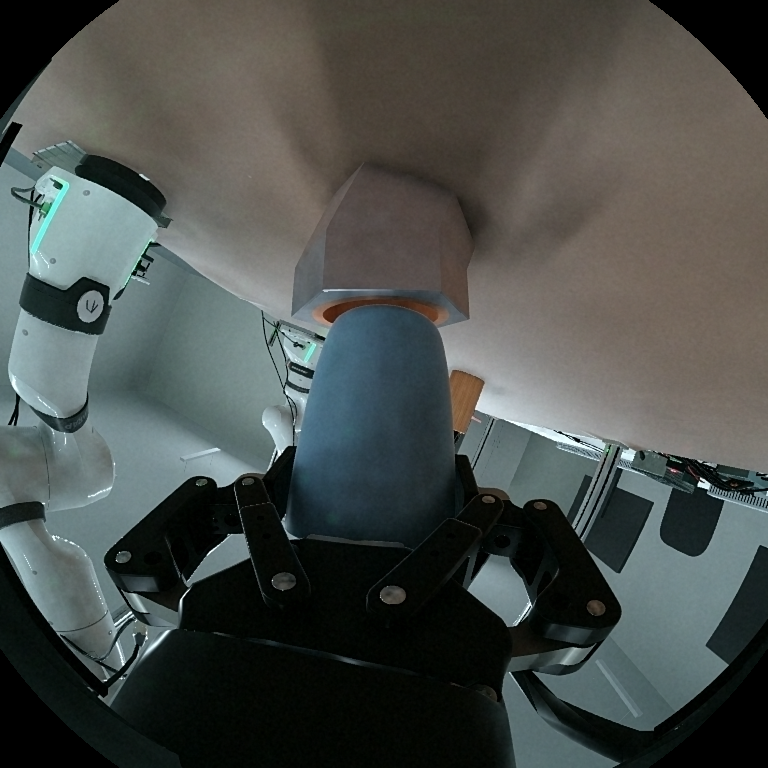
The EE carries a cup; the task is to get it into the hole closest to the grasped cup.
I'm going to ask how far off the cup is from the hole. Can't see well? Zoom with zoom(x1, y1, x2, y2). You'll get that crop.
zoom(120, 250, 480, 610)
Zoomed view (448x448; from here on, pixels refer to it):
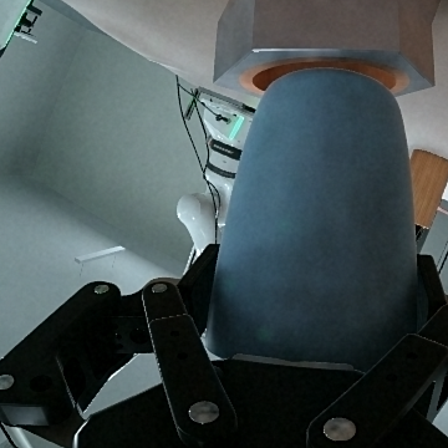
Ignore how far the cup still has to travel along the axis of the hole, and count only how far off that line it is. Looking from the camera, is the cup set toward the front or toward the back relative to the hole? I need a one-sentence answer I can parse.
It is set toward the front.
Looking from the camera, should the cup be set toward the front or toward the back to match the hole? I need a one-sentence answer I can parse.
It should be set toward the back.
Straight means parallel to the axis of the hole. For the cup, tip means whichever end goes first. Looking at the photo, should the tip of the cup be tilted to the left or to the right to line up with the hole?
To the left.
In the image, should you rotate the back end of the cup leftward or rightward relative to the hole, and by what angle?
Rightward, 4°
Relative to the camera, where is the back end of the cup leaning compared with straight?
Toward the camera
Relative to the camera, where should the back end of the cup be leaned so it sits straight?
Away from the camera
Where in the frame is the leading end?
(331, 93)
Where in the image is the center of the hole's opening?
(324, 83)
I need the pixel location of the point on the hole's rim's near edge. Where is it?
(323, 61)
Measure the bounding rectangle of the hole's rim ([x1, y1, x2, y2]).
[252, 61, 396, 99]
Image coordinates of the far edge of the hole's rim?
(324, 99)
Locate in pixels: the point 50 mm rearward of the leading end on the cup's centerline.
(321, 210)
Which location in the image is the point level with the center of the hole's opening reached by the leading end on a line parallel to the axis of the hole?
(331, 76)
